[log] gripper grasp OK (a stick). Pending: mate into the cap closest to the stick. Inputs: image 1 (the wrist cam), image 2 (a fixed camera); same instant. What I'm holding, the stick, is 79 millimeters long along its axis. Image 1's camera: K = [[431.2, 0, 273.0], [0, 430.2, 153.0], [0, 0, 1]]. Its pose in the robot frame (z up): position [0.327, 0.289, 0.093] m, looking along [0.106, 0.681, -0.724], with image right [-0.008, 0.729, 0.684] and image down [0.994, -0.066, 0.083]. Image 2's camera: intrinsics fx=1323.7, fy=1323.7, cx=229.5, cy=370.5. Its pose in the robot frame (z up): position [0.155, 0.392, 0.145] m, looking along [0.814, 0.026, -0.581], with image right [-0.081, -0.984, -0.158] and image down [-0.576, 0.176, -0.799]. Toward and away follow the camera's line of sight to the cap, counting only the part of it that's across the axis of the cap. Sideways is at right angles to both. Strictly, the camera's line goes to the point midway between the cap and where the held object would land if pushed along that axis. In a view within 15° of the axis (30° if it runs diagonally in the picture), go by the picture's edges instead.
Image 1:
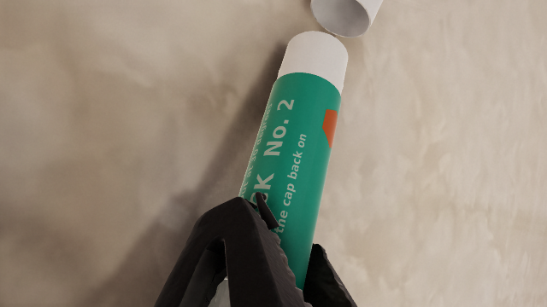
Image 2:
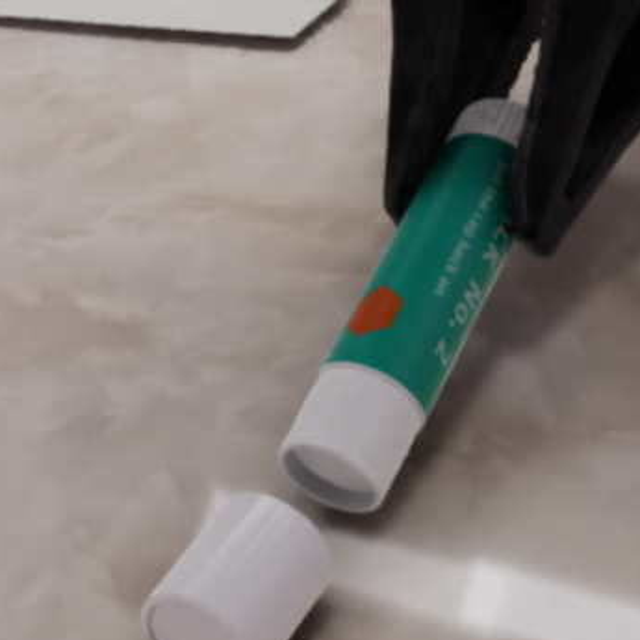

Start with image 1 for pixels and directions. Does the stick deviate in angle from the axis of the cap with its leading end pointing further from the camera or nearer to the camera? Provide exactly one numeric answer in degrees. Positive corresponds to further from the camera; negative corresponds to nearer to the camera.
12

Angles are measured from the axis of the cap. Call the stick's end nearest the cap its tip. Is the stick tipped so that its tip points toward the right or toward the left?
Its tip points toward the left.

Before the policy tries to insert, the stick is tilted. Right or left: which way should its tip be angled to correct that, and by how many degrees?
Right, 10 degrees
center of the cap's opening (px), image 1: (340, 15)
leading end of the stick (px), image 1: (317, 54)
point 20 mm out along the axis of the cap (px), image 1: (312, 67)
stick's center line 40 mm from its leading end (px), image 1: (286, 173)
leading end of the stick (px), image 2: (328, 479)
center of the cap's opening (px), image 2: (275, 543)
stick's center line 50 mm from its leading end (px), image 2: (448, 249)
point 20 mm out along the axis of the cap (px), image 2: (337, 461)
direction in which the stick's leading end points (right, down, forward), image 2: [-0.45, 0.76, -0.47]
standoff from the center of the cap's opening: 16 mm
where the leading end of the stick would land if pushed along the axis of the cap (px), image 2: (279, 545)
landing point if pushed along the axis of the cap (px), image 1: (338, 13)

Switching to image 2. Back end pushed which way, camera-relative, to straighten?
Away from the camera.

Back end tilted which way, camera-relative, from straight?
Toward the camera.

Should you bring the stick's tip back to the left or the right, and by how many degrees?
The left, 8°
